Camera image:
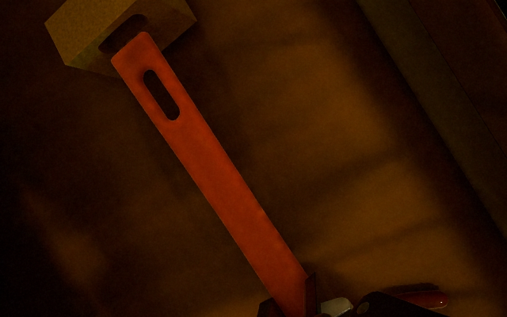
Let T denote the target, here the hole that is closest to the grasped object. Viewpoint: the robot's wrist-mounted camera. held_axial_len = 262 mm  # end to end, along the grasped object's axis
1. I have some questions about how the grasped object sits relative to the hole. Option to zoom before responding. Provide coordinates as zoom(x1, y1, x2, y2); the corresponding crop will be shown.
zoom(50, 0, 300, 250)
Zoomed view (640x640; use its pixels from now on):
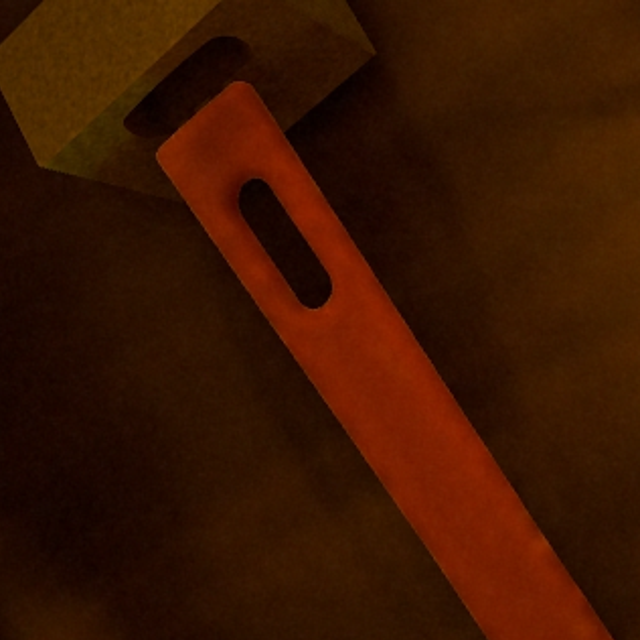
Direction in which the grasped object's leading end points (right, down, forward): [-0.55, -0.83, 0.01]
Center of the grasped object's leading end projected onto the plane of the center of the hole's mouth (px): (172, 69)
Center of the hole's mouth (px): (186, 88)
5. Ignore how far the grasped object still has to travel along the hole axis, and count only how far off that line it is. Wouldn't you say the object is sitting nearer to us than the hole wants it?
Yes
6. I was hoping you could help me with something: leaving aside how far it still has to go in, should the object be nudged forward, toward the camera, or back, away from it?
back
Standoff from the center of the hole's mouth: 10.3 mm
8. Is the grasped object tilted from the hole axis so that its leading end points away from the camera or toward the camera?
Toward
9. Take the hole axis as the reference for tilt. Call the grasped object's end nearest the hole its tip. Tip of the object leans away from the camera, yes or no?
No
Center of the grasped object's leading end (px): (197, 114)
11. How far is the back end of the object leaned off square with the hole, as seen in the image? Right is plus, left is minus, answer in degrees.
5°
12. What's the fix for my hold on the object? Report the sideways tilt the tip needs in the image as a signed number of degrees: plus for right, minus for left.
5°
